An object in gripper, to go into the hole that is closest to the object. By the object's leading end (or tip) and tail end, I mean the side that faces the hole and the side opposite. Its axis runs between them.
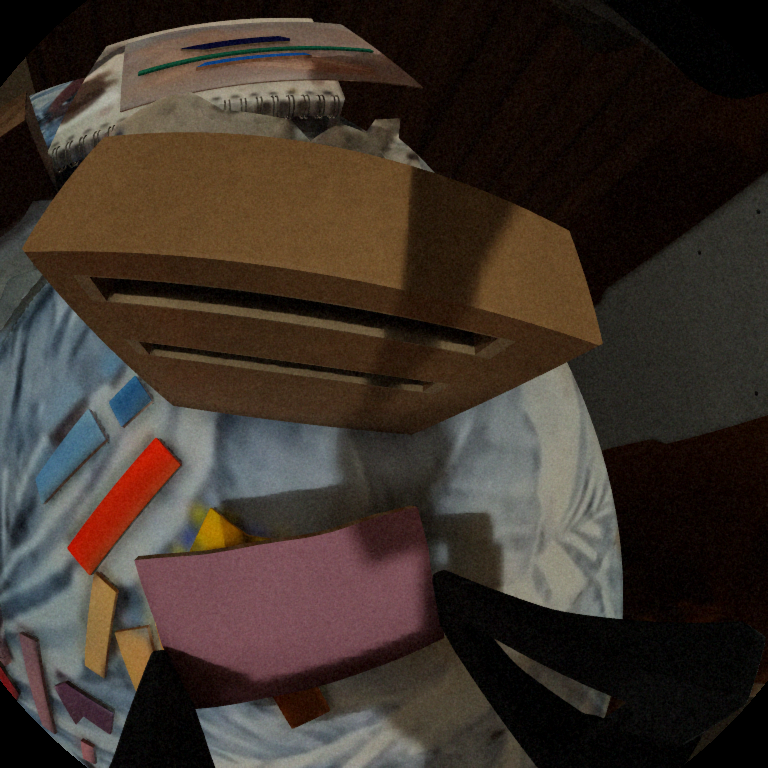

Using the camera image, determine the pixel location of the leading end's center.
(280, 537)
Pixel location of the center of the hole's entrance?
(284, 367)
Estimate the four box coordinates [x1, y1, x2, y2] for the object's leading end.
[134, 502, 417, 559]
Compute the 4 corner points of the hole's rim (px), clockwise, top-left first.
(138, 341), (435, 382), (422, 391), (149, 354)
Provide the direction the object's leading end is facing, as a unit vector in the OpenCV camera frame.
[-0.18, -0.97, 0.14]
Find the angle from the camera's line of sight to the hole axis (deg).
70 degrees
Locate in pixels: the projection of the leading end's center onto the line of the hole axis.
(268, 536)
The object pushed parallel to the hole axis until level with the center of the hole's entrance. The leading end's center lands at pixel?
(296, 369)
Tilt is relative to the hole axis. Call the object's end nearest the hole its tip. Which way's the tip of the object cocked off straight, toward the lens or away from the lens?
Toward
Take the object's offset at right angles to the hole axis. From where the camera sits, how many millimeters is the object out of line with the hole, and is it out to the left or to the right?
3 mm, to the right
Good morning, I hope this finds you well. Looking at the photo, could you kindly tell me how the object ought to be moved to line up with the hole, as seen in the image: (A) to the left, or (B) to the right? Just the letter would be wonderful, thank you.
A
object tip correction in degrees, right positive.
15
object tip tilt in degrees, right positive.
-15
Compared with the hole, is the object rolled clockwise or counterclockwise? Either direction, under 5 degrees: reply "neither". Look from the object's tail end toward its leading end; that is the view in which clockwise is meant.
clockwise
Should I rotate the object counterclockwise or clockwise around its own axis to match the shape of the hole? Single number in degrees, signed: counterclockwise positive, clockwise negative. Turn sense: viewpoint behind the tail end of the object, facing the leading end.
7
